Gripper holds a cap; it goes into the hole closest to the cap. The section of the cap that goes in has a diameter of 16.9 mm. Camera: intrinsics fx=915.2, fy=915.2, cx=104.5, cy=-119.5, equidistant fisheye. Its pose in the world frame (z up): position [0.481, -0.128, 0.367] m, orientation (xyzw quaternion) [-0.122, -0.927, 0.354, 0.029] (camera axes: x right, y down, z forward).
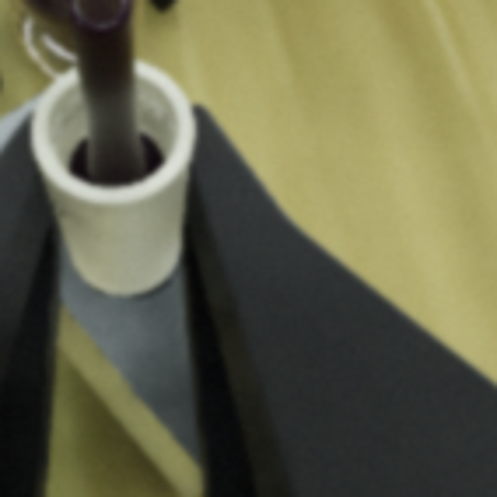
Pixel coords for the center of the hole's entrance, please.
(128, 244)
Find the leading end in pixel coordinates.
(125, 243)
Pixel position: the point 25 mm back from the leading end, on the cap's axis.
(118, 181)
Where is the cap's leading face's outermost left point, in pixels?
(69, 245)
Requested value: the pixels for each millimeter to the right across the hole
6.7
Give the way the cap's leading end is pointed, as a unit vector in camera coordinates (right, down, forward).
[0.05, 0.64, 0.76]
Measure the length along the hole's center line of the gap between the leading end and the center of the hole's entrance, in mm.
6.0
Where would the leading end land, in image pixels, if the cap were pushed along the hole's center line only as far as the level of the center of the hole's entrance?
(125, 256)
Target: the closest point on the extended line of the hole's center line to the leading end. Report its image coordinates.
(127, 231)
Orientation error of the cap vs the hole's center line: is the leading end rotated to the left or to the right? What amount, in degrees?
1° right
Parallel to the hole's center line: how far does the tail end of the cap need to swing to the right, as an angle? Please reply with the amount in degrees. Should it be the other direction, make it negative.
1
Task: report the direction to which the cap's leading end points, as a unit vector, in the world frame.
[-0.02, -0.02, -1.00]
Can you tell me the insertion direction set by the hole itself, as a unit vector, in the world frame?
[0.00, 0.00, -1.00]
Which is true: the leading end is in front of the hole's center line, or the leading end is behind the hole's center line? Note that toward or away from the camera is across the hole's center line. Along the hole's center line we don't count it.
In front
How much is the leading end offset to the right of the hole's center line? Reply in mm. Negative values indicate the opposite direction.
-0.5
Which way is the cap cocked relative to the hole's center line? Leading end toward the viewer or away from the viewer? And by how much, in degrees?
1° away
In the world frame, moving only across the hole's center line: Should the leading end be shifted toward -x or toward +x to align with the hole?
-x
